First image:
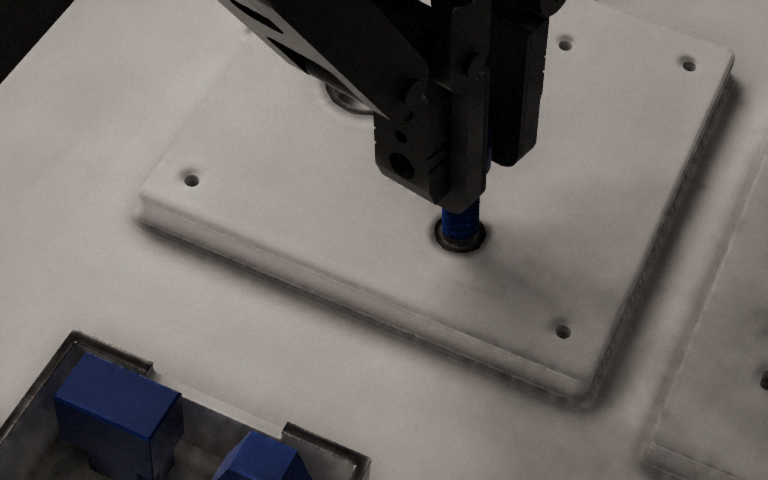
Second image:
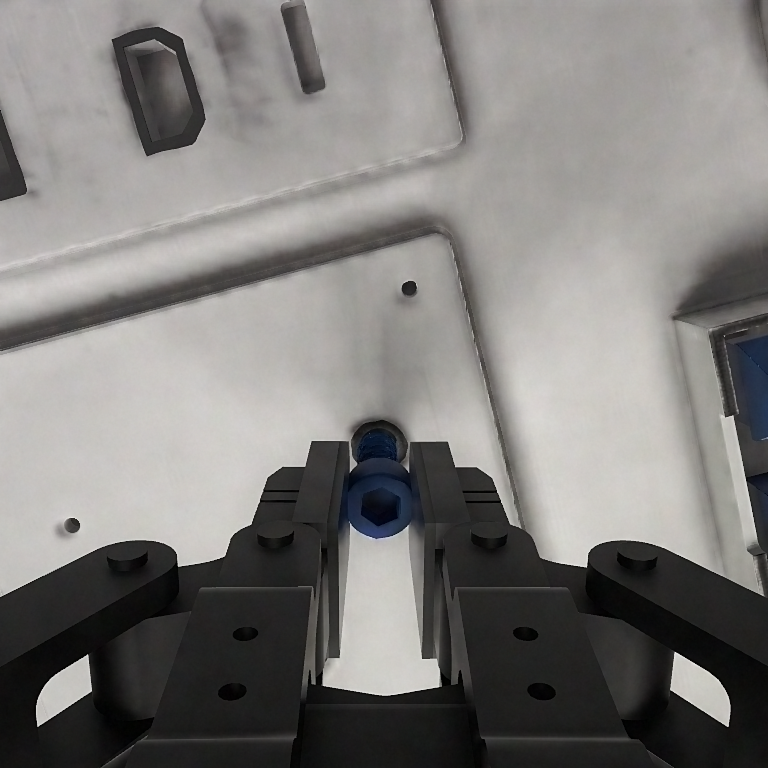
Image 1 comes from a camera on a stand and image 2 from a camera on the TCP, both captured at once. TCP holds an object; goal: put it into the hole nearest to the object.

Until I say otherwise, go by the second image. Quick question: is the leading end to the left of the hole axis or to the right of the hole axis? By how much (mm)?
0 mm
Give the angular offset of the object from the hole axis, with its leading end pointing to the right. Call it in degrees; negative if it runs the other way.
-1
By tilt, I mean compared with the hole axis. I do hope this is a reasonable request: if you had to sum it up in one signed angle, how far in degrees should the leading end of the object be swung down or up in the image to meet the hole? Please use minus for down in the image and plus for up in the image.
-7°
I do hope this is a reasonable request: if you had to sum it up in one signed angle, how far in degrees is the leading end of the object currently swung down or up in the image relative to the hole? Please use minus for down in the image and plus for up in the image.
+7°
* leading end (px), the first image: (460, 227)
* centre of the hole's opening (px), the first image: (459, 232)
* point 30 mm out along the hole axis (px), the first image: (475, 142)
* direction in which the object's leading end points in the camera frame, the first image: [0.03, 0.67, 0.74]
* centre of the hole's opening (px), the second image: (378, 447)
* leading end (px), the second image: (377, 449)
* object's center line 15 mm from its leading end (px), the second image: (378, 477)
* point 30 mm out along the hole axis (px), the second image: (380, 489)
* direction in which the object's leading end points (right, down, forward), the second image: [-0.03, -0.29, 0.96]
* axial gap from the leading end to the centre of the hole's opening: 1 mm
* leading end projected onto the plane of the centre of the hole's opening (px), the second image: (377, 448)
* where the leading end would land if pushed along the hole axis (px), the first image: (459, 230)
